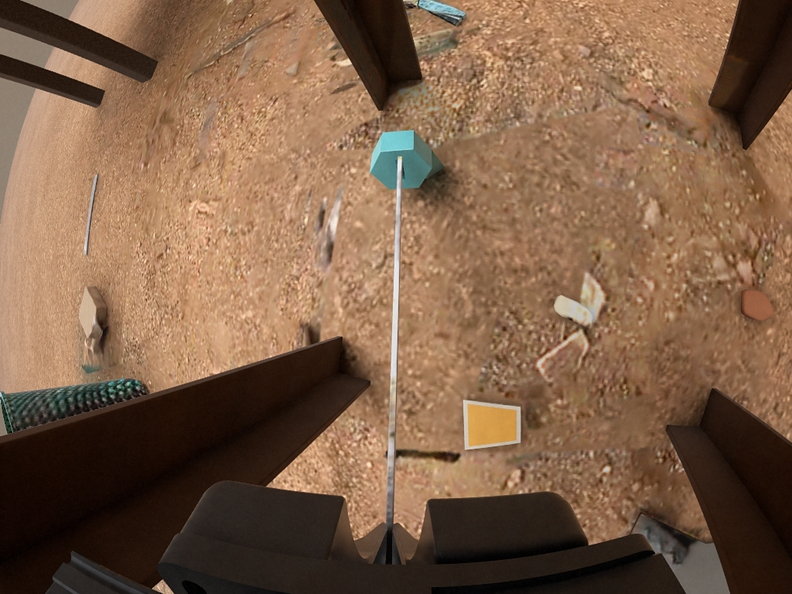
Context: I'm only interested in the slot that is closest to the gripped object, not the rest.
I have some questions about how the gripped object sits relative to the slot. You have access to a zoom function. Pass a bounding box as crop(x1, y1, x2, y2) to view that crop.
crop(290, 120, 440, 270)
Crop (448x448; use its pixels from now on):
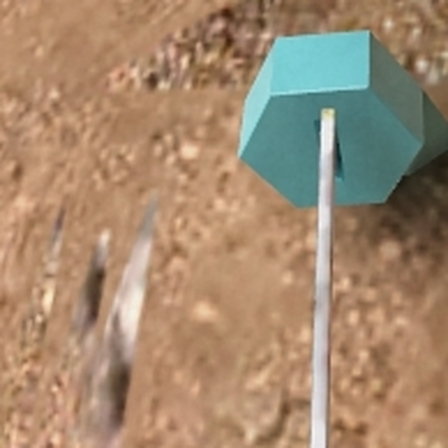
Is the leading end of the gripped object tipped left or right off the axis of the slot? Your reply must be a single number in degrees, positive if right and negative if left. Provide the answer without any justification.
-1
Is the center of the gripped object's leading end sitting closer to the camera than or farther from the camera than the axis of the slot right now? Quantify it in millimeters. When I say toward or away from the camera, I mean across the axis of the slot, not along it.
11.4 mm closer
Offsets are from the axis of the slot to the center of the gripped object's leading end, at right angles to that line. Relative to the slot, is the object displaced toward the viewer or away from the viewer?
Toward the viewer
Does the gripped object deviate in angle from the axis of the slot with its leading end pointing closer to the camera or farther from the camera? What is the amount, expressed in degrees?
2° farther
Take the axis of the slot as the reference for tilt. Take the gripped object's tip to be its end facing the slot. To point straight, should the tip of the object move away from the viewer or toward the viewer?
toward
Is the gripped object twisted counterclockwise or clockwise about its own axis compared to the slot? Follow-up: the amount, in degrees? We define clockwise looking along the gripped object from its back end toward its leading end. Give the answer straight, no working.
7° clockwise
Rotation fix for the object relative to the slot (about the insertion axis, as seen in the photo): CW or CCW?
CCW
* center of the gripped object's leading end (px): x=328, y=140
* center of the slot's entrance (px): x=329, y=151
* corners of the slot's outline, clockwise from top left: x=313, y=119, x=334, y=118, x=345, y=181, x=325, y=182
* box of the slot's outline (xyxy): [313, 118, 345, 182]
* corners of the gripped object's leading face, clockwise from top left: x=321, y=108, x=335, y=108, x=335, y=171, x=321, y=171
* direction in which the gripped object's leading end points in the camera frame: [0.03, -0.88, 0.47]
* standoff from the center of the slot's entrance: 8.5 mm
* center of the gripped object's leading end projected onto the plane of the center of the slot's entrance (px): x=329, y=115
